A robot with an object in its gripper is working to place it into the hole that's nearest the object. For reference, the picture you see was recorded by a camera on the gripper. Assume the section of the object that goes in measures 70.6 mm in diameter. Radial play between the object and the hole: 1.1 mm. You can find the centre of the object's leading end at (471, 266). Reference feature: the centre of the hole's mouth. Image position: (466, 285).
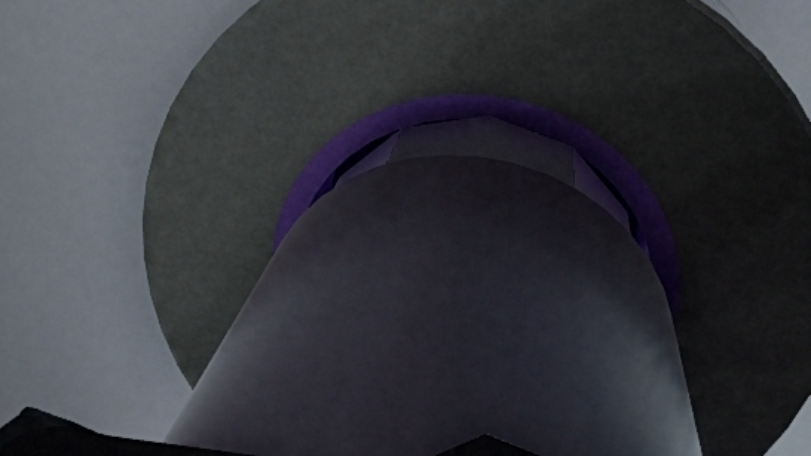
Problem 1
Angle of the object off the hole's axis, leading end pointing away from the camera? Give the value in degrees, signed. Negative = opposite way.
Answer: 0
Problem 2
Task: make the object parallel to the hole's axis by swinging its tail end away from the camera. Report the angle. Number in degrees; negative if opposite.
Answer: 0
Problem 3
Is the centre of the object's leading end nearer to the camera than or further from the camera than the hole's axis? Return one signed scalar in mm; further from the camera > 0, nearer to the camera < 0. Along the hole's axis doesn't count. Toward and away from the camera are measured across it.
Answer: -6.1
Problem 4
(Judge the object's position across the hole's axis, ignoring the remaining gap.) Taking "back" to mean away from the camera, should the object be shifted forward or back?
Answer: back
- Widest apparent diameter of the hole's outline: 359 px
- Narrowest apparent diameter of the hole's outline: 309 px
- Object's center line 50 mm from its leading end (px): (445, 415)
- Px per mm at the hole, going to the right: 4.9
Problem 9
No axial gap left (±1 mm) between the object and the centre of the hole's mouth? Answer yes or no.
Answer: No
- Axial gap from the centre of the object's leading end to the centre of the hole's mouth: 3.0 mm
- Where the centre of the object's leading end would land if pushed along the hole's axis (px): (472, 259)
